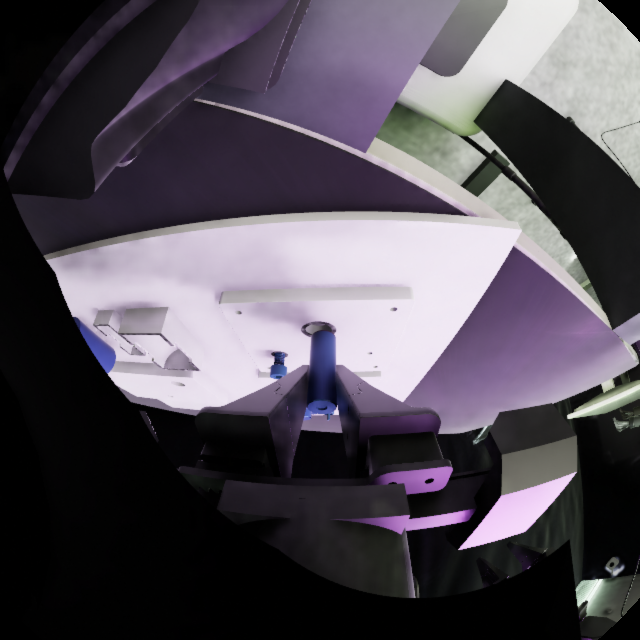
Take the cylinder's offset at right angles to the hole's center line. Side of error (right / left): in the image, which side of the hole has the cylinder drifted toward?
Right
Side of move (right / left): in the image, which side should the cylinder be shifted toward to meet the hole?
Left
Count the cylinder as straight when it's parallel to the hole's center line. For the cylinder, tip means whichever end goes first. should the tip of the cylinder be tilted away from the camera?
no
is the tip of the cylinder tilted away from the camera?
yes
